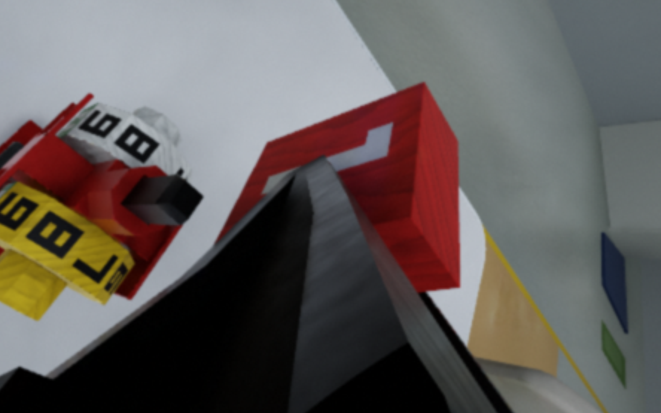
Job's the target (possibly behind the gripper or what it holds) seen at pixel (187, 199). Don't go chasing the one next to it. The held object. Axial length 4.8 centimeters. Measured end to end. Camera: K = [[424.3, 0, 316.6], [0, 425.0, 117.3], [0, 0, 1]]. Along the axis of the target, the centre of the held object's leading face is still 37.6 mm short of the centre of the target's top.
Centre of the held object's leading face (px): (262, 218)
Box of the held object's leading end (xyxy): [203, 141, 303, 312]
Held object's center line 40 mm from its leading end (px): (403, 180)
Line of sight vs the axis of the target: 29°
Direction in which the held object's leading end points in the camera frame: [-0.80, 0.32, 0.50]
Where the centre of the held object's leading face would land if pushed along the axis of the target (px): (188, 216)
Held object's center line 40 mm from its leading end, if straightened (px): (392, 220)

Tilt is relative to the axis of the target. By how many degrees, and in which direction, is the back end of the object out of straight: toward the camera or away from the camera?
10°, away from the camera

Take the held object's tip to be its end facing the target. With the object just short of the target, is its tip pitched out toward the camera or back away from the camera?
Out toward the camera

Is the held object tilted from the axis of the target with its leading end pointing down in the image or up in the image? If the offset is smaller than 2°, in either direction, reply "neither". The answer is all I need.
Down

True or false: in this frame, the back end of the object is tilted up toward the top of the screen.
True

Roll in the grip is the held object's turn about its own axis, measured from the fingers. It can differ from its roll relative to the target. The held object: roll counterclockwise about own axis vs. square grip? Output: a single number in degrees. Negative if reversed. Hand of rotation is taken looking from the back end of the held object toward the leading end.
1
